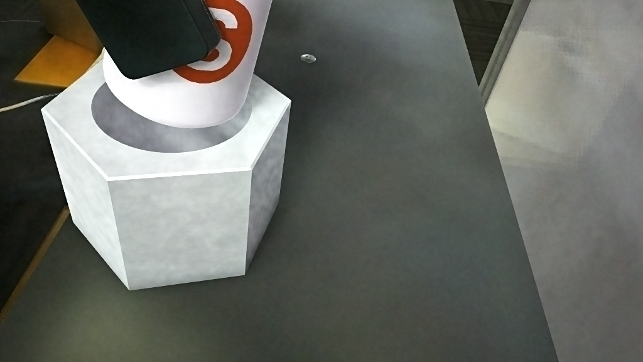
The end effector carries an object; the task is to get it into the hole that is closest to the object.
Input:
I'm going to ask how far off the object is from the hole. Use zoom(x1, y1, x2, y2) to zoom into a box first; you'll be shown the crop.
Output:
zoom(0, 0, 330, 330)
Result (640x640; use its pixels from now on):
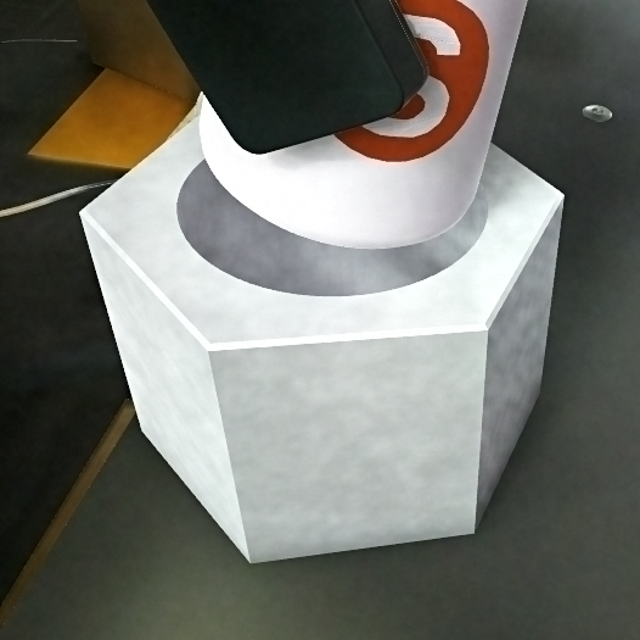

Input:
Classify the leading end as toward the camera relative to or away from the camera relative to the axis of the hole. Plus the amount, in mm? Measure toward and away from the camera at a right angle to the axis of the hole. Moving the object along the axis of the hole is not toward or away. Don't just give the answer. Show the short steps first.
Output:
Leading end at (341, 168), hole at (338, 199)
Gap along the axis ≈ 4.4 mm
Pushed straight in, it lands at (342, 196)
Its miss has a component of 2.8 px away from the camera
Scale that way ≈ 4.35 px/mm
Offset = 2.8 / 4.35 = 0.6 mm
=> away, 0.6 mm

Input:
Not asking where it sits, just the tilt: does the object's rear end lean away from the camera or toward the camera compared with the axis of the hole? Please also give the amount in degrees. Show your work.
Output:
Leading end at (341, 168)
10 mm back along its center line: (355, 105)
If it were straight, that would be at (337, 100)
The difference has a component of 3.1 px toward the camera
At about 4.15 px/mm, that's 3.1 / 4.15 = 0.7 mm
Its rear end leans asin(0.7 / 10) = 4° that way, so its leading end points away from the camera
=> toward, 4°

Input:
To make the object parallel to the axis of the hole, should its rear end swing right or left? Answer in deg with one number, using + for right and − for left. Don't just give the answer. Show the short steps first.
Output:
Leading end at (341, 168)
10 mm back along its center line: (355, 105)
If it were straight, that would be at (337, 100)
The difference has a component of 18.2 px right
At about 8.34 px/mm, that's 18.2 / 8.34 = 2.2 mm
Its rear end leans asin(2.2 / 10) = 13° that way, so its leading end points left
=> -13

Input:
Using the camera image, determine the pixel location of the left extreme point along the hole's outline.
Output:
(176, 202)

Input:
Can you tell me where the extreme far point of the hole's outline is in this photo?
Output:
(333, 120)

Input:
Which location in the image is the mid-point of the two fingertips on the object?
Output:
(414, 54)

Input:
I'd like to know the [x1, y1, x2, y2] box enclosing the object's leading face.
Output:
[203, 91, 465, 257]

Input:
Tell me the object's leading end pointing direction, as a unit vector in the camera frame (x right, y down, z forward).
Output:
[-0.37, 0.66, 0.65]

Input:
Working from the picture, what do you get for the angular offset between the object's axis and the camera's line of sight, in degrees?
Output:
53°

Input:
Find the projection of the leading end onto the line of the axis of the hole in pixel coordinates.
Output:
(336, 171)
